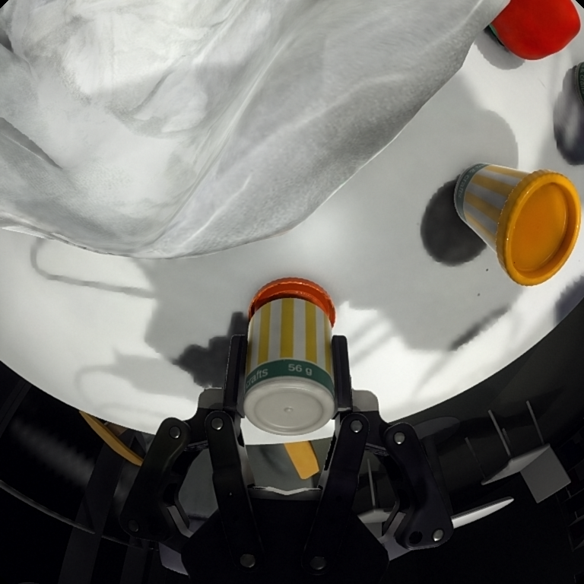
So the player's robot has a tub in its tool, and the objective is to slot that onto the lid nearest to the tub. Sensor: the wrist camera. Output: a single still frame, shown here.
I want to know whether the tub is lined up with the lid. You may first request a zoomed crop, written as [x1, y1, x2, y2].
[170, 240, 420, 490]
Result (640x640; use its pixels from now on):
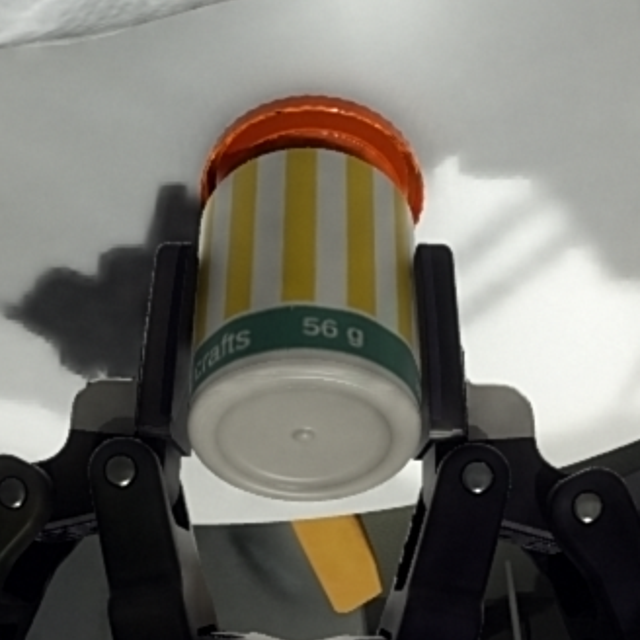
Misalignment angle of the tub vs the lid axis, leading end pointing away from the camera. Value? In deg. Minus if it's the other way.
4
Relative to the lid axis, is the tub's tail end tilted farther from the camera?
no
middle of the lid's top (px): [311, 206]
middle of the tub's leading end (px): [307, 240]
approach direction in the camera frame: [0.01, -0.55, 0.84]
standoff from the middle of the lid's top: 11 mm
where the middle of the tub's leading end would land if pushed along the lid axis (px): [308, 206]
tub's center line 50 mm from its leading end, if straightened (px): [302, 438]
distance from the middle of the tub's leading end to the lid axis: 1 mm
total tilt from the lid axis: 4°
